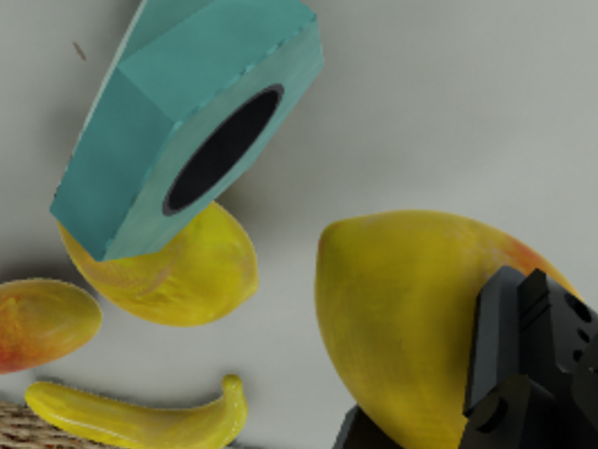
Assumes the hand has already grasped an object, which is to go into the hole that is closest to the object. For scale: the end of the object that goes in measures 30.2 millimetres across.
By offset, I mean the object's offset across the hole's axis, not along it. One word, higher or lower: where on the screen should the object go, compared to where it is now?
lower
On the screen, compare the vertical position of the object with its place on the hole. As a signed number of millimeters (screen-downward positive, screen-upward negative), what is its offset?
-2.2 mm
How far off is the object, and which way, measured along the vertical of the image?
2.2 mm toward the top
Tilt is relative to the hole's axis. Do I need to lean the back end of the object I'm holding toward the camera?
No.
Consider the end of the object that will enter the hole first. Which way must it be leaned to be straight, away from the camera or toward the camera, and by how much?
Toward the camera, 8.7°
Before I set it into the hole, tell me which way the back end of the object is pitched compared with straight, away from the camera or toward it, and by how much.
Toward the camera by 8.7°
